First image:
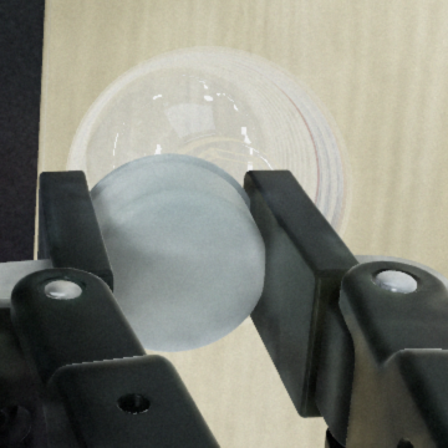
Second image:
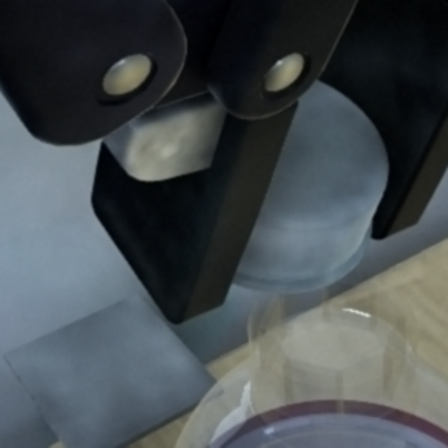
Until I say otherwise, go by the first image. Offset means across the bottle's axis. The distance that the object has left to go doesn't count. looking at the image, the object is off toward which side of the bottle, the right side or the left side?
the left side

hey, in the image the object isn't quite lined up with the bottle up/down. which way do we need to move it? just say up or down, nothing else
up

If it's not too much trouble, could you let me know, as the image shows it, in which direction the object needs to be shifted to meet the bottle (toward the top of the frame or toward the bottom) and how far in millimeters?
Toward the top of the frame, 1.8 mm

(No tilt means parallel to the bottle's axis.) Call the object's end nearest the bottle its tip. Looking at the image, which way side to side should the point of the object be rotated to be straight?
Right

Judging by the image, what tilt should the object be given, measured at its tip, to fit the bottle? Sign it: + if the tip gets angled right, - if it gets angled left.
8°

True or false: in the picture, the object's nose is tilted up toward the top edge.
True
